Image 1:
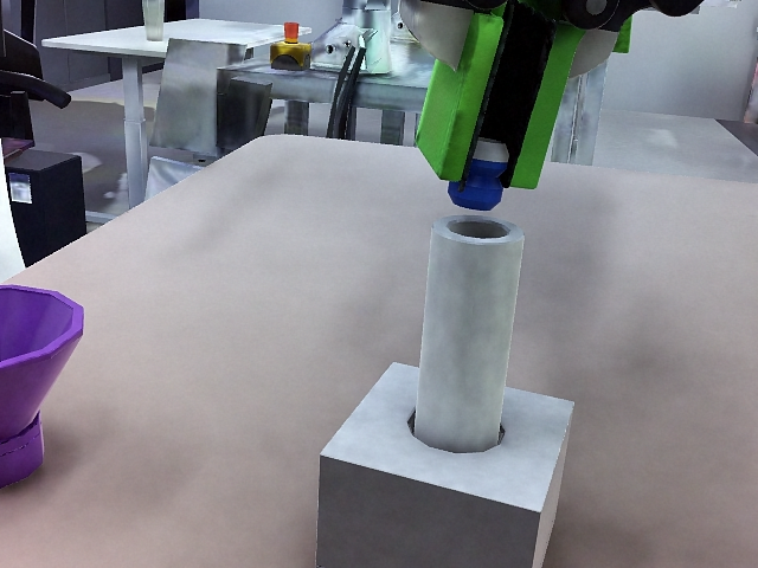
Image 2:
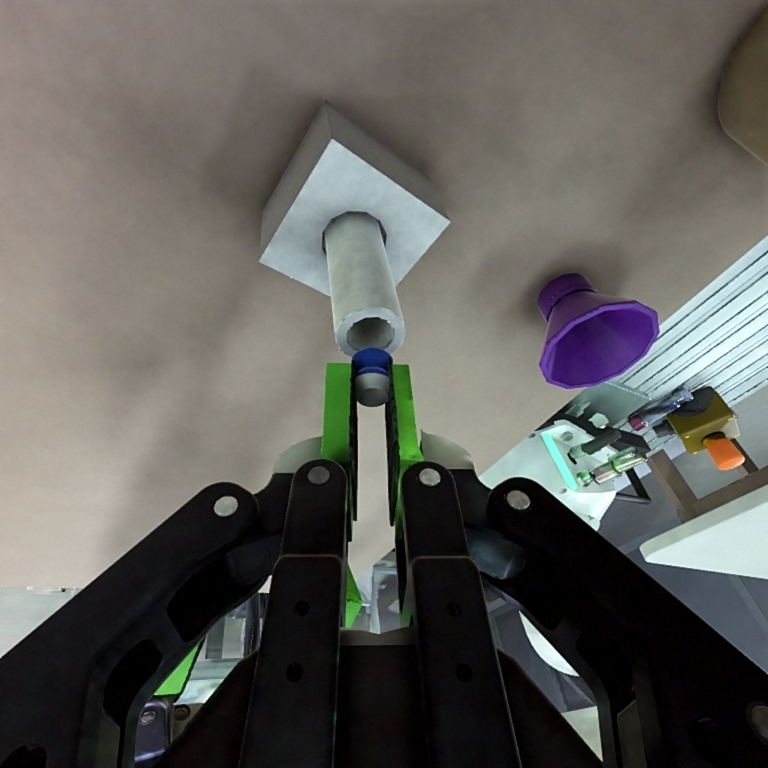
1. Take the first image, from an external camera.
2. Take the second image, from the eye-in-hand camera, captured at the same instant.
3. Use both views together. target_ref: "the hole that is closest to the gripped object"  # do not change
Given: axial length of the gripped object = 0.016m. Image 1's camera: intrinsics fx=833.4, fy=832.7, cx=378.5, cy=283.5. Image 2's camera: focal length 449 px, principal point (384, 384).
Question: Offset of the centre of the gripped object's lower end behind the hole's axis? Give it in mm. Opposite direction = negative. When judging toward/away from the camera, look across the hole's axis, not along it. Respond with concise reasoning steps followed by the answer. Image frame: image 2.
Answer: Image 2: leading end at (372, 356), hole at (370, 335)
Image 1: leading end at (472, 205), hole at (478, 228)
Let g be the gap along the axis, d the offset away from image 2's camera, and s the offset to the right in image 2
s ≈ -0.7 mm
In image 2 it looks 6.4 mm out along the axis: 0.68 g + 0.73 d = 6.4
In image 1 it looks 5.2 mm out along the axis: 0.95 g + 0.26 d - 0.15 s = 5.2
Solving: g = 4.0 mm, d = 5.1 mm
So: 5.1

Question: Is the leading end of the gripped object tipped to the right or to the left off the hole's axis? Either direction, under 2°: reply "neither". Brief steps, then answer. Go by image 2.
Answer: Leading end at (372, 356)
10 mm back along its center line: (372, 381)
If it were straight, that would be at (376, 380)
The difference has a component of 4.3 px to the left
At about 3.35 px/mm, that's 4.3 / 3.35 = 1.3 mm
Its rear end leans asin(1.3 / 10) = 7° that way, so its leading end points to the right
So: Right

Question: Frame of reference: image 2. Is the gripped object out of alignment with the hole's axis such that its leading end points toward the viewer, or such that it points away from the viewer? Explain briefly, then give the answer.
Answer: If it were straight, the gripped object would be seen about 45° from end-on
It's seen about 48° from end-on
Its rear end leans 48 - 45 = 3° away from the viewer, so its leading end points toward the viewer
So: Toward
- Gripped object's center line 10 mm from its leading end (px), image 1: (480, 164)
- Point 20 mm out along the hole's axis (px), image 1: (487, 144)
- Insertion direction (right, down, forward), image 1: [-0.06, 0.93, 0.37]
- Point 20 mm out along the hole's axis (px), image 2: (379, 383)
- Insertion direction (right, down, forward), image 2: [-0.14, -0.74, 0.65]
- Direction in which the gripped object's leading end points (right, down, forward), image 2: [-0.02, -0.79, 0.62]
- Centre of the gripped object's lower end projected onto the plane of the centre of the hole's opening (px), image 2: (370, 347)
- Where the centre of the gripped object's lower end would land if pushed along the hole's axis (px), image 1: (470, 221)
